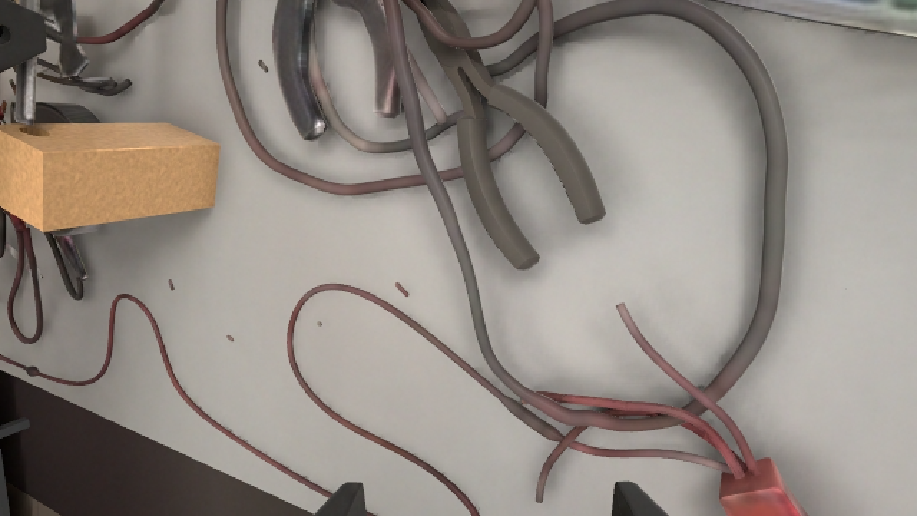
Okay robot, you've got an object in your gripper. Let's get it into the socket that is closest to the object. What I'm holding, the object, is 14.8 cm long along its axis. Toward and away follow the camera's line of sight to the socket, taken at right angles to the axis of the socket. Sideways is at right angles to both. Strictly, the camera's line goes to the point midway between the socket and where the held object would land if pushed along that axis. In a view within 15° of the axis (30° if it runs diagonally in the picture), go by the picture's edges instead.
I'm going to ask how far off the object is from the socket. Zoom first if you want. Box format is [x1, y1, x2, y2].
[0, 10, 150, 160]
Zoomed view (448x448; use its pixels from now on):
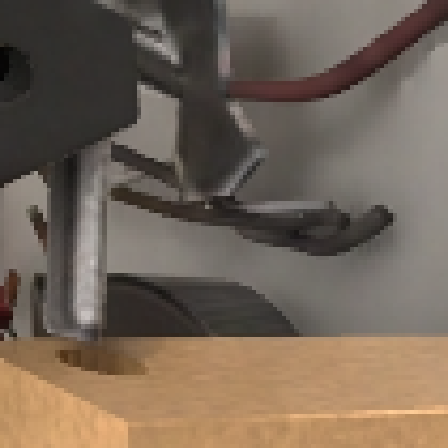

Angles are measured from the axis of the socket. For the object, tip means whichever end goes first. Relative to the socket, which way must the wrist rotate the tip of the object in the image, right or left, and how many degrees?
Right, 2.2 degrees

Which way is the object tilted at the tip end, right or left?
Left
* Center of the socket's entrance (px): [102, 362]
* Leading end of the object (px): [72, 342]
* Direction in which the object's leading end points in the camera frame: [-0.24, 0.93, 0.29]
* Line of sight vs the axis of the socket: 75.8°
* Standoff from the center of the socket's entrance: 2 mm
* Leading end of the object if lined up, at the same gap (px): [102, 346]
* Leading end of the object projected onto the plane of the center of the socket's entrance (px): [72, 358]
